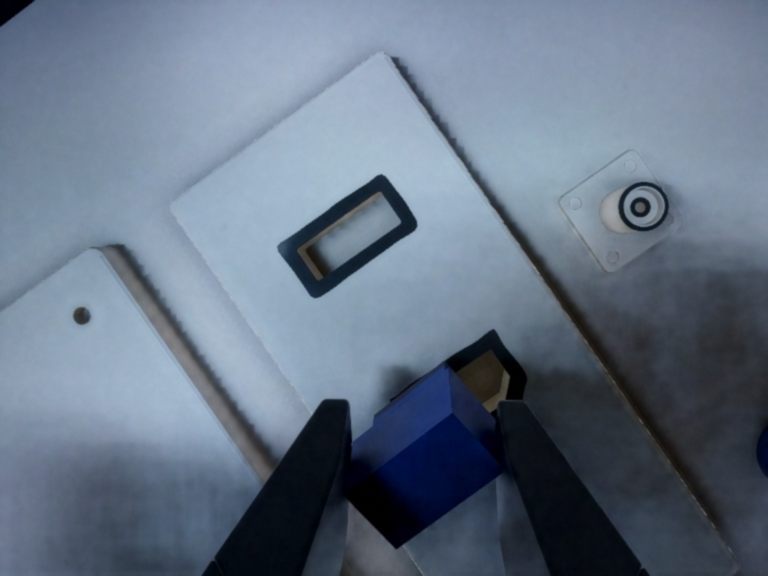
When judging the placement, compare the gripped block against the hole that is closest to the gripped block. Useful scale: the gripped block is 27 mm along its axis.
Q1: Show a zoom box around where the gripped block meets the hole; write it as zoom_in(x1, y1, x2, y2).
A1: zoom_in(290, 260, 550, 520)
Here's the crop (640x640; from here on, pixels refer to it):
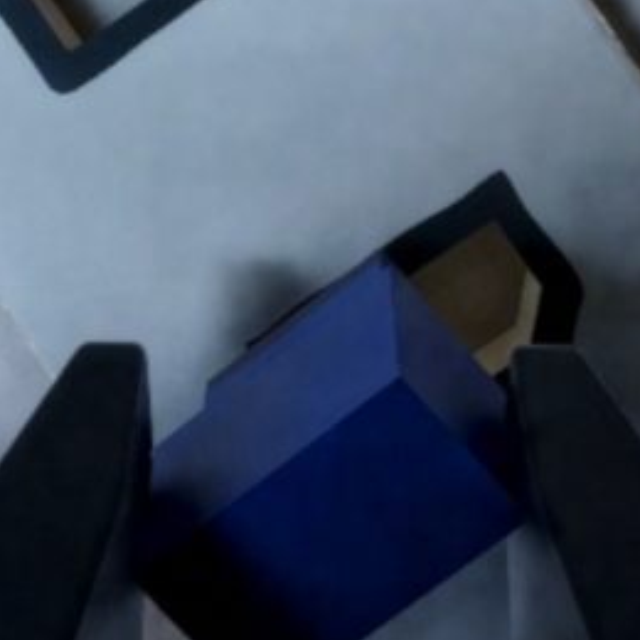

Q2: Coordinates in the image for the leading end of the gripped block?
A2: [327, 354]

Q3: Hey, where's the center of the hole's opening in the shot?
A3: [430, 341]

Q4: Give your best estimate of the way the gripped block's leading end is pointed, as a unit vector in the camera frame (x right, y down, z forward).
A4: [0.05, -0.28, 0.96]

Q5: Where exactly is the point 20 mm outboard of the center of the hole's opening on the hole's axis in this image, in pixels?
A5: [444, 402]

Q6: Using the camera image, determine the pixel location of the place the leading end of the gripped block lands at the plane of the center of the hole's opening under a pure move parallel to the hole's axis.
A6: [327, 342]

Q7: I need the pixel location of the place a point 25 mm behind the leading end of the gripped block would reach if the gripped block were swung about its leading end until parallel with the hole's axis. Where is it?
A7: [322, 439]

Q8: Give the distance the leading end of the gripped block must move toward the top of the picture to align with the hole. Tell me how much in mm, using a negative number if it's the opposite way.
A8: +0.2

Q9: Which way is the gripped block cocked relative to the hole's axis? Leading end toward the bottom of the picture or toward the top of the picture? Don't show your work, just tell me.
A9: Up

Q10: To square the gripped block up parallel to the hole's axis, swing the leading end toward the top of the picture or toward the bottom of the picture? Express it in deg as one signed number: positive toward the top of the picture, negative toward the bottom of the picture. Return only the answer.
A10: -14

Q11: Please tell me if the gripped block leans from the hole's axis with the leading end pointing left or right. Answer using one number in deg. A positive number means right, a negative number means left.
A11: -1

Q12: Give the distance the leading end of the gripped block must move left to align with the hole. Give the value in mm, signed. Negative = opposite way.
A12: -7.7
